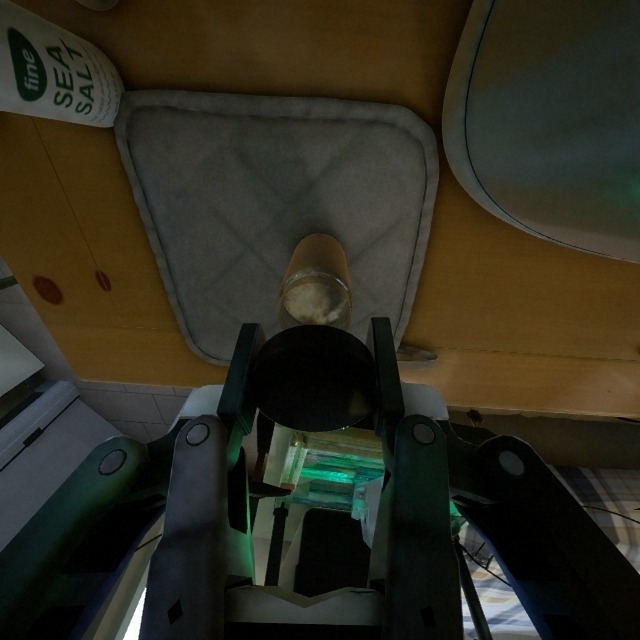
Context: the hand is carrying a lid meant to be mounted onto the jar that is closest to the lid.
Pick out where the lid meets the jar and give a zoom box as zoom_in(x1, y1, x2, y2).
zoom_in(210, 250, 400, 440)
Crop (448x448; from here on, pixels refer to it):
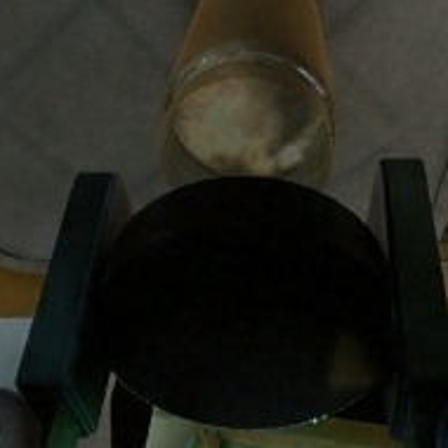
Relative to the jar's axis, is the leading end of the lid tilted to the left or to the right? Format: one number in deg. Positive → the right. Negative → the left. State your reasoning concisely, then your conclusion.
Leading end at [247, 287]
10 mm back along its center line: [245, 339]
If it were straight, that would be at [244, 336]
The difference has a component of 1.3 px to the right
At about 7.03 px/mm, that's 1.3 / 7.03 = 0.2 mm
Its rear end leans asin(0.2 / 10) = 1° that way, so its leading end points to the left
Final answer: -1
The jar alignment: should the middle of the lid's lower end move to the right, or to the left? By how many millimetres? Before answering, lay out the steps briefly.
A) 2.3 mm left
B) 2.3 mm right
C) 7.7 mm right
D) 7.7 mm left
Leading end at [247, 287], jar at [246, 158]
Gap along the axis ≈ 35.2 mm
Pushed straight on, it lands at [256, 168]
Its miss has a component of 11.4 px to the right
Scale that way ≈ 4.86 px/mm
Offset = 11.4 / 4.86 = 2.3 mm
Final answer: A
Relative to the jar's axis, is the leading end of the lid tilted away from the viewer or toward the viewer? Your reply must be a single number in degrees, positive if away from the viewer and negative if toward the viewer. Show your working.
If it were straight, the lid would be seen about 43° from end-on
It's seen about 46° from end-on
Its rear end leans 46 - 43 = 3° away from the viewer, so its leading end points toward the viewer
Final answer: -3
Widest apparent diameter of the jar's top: 175 px
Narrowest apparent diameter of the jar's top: 149 px
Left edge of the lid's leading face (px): [108, 277]
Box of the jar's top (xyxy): [159, 78, 333, 227]
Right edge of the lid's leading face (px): [385, 297]
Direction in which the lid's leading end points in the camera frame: [0.02, -0.56, 0.83]
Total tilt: 3°
